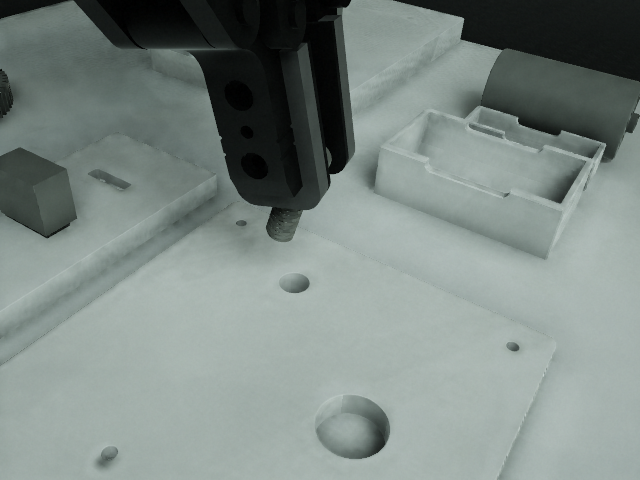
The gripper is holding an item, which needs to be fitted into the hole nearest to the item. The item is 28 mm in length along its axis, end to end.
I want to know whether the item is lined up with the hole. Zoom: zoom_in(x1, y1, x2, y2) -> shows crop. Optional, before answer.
zoom_in(190, 180, 340, 330)
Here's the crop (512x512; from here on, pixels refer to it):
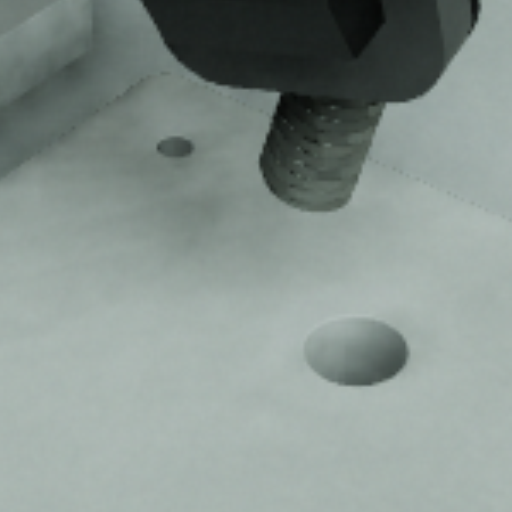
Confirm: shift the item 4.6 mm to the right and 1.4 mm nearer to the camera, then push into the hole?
Not yet. Tilt the item's top 13 degrees to the left and 6 degrees further from the camera, pivoting on its leading end. Then make that move, and guide it straight in.
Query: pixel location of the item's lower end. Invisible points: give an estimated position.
(305, 177)
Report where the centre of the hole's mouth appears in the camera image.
(355, 349)
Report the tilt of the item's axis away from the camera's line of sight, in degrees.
48 degrees
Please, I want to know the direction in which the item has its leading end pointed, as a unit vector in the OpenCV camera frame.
[-0.29, 0.69, 0.66]
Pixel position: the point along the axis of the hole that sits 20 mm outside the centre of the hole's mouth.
(365, 157)
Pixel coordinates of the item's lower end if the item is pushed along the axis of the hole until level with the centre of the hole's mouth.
(301, 336)
